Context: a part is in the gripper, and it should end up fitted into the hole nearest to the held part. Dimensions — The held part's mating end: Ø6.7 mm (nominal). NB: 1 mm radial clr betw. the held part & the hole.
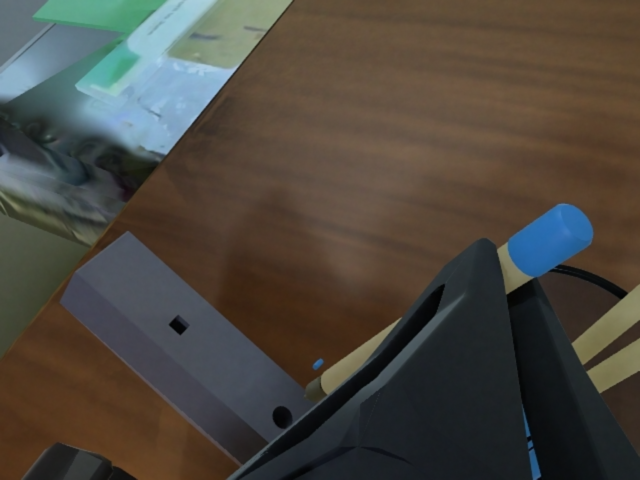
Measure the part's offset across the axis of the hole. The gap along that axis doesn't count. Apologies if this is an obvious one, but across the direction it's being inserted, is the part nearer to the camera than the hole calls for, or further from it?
nearer
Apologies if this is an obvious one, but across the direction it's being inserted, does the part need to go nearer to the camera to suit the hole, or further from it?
further
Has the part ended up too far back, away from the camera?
No
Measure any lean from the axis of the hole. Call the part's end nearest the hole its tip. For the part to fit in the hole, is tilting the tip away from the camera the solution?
No
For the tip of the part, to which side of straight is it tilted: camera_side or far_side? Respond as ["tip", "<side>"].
["tip", "far_side"]
